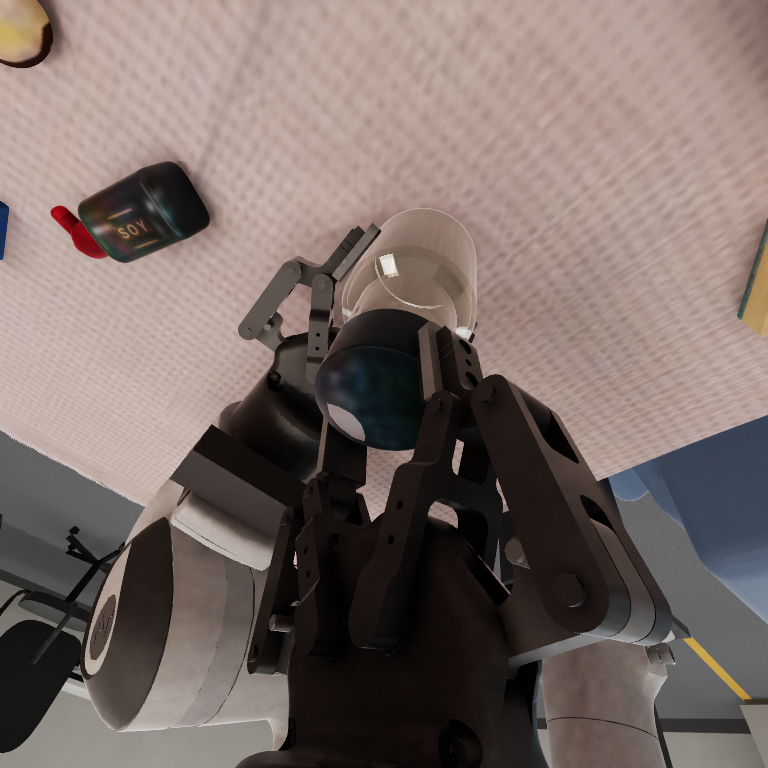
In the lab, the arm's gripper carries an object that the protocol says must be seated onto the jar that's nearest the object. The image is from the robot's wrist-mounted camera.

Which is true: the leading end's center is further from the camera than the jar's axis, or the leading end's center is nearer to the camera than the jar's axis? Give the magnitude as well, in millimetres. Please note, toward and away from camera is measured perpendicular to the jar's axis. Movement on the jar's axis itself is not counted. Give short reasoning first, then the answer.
Leading end at (393, 364), jar at (397, 347)
Gap along the axis ≈ 10.7 mm
Pushed straight on, it lands at (397, 352)
Its miss has a component of 4.1 px further from the camera
Scale that way ≈ 1.66 px/mm
Offset = 4.1 / 1.66 = 2.5 mm
Answer: 2.5 mm further
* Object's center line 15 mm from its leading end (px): (387, 384)
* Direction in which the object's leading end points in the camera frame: [0.19, -0.63, 0.75]
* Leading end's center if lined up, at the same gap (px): (393, 360)
